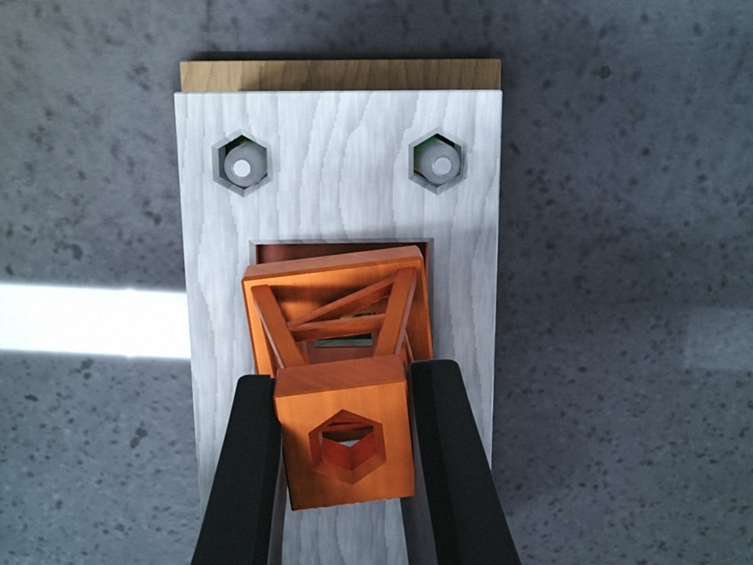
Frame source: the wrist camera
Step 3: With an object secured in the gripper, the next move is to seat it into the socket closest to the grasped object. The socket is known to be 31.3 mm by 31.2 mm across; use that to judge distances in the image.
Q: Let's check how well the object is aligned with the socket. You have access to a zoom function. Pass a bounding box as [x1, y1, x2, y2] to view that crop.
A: [160, 140, 540, 520]
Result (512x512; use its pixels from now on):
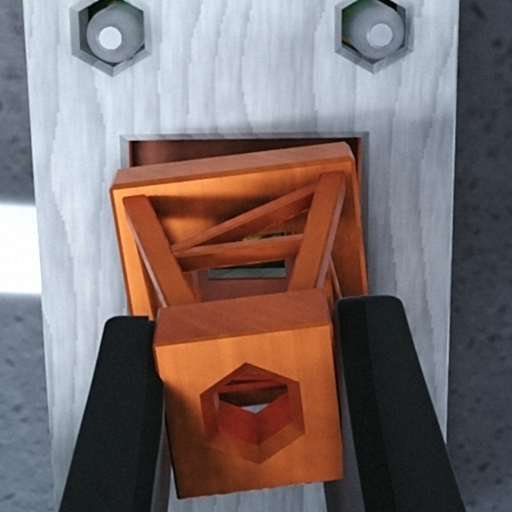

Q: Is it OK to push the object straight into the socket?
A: Not yet. Tilt the object's tail end 3.4 degrees nearer to the camera, pivoting on its leading end. Roll it 6.1 degrees clockwise, as seen from its tail end. Then slide it straight in.

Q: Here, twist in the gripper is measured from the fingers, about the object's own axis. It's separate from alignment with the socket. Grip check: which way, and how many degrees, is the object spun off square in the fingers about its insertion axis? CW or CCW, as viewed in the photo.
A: CCW 6.7°

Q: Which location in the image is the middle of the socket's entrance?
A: (246, 252)

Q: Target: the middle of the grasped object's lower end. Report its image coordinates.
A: (245, 263)

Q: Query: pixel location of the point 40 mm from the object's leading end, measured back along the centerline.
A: (252, 409)

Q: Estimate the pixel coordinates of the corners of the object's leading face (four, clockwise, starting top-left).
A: (114, 167), (347, 139), (368, 352), (148, 379)

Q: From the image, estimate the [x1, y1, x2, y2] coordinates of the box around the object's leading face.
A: [114, 139, 368, 379]

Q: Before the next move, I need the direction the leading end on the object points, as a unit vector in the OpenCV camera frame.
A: [-0.06, -0.29, 0.95]

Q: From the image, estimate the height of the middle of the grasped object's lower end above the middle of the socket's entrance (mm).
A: 5 mm

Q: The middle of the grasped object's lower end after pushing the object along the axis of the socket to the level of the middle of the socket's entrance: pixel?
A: (245, 253)

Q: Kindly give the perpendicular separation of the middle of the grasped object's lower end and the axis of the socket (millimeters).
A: 0 mm
